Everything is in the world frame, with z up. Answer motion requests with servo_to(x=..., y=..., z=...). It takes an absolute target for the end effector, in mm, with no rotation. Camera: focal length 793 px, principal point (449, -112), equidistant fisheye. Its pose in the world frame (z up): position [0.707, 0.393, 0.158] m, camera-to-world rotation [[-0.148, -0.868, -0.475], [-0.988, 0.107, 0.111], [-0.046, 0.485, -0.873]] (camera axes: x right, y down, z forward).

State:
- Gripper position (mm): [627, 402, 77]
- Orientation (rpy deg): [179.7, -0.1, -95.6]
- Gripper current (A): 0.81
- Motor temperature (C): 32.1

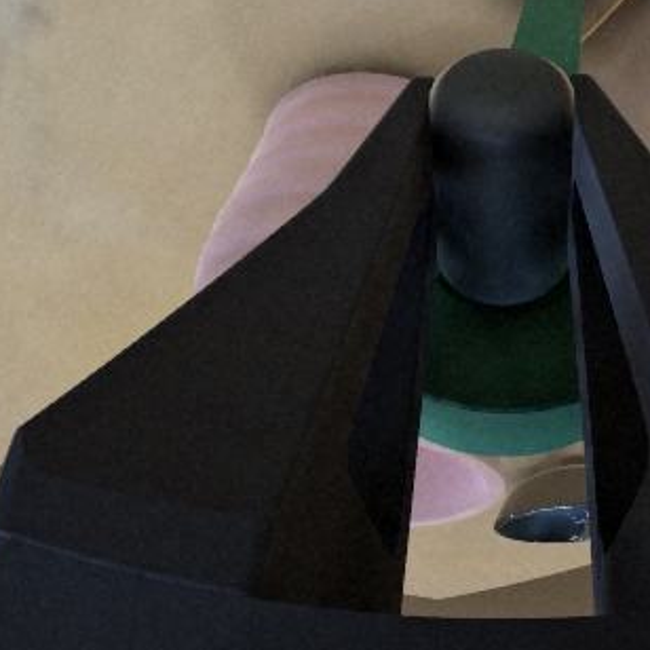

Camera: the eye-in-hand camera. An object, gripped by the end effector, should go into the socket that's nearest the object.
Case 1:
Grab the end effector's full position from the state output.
[627, 402, 77]
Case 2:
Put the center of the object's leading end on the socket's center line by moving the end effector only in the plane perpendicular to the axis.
servo_to(x=627, y=401, z=73)
